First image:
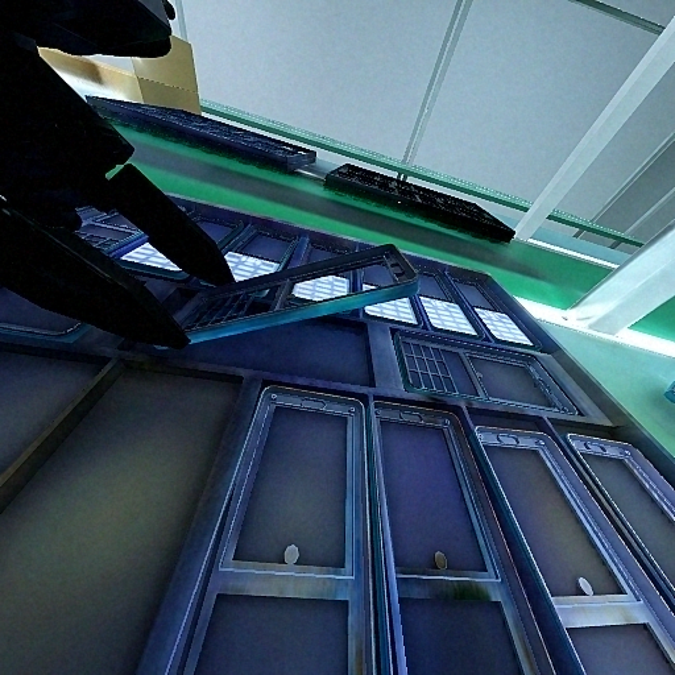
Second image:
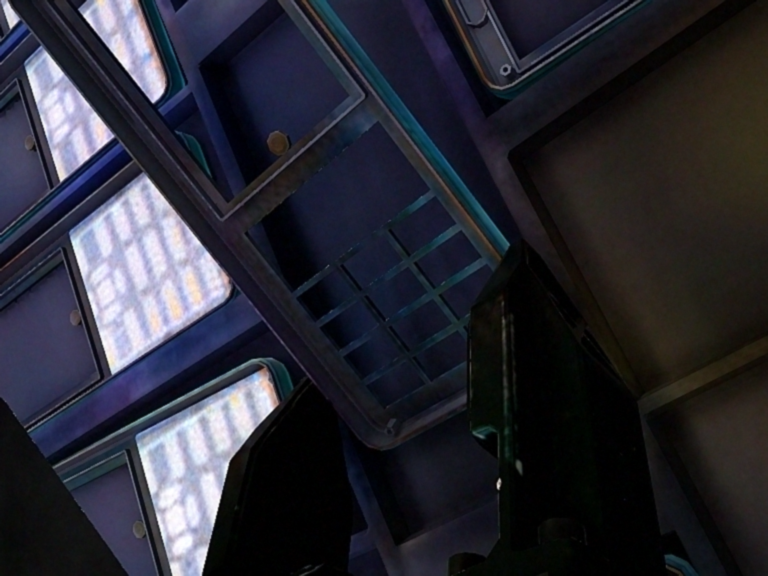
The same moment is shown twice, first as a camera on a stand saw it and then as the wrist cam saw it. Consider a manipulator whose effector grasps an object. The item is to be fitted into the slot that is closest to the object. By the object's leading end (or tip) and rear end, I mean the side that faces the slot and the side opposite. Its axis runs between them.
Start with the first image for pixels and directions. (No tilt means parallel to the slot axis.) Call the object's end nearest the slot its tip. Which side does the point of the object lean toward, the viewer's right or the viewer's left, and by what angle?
The viewer's right, 25°

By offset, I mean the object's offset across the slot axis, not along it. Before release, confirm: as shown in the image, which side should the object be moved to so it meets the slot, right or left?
Left

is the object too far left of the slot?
no

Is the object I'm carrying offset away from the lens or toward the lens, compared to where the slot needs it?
It's offset toward the lens.

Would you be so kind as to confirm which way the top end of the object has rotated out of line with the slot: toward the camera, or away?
Away

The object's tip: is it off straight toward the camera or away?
Toward, by 12°.
